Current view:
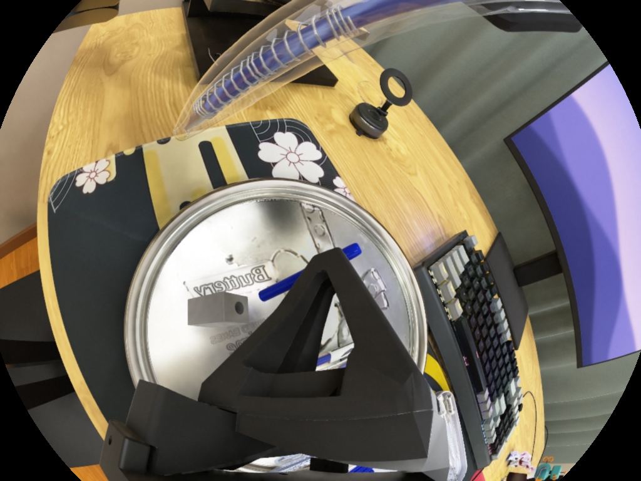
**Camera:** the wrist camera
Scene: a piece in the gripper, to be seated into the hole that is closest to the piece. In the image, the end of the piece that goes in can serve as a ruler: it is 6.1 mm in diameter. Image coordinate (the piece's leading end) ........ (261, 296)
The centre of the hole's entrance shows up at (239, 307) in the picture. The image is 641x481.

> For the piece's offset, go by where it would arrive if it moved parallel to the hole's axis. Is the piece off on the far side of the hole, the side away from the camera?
Yes
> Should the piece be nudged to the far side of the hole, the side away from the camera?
No
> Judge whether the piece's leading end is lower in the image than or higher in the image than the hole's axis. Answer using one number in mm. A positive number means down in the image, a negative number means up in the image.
-3.8
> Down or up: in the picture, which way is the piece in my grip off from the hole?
up
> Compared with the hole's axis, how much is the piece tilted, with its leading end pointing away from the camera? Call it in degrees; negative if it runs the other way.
-5
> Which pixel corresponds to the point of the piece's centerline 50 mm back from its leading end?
(348, 253)
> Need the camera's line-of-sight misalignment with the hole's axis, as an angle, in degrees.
48°
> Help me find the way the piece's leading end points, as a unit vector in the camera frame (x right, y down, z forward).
[-0.86, 0.46, 0.20]
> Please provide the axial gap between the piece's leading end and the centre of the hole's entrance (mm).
14.6 mm
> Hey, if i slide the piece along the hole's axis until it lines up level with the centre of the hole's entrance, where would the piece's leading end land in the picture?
(241, 300)
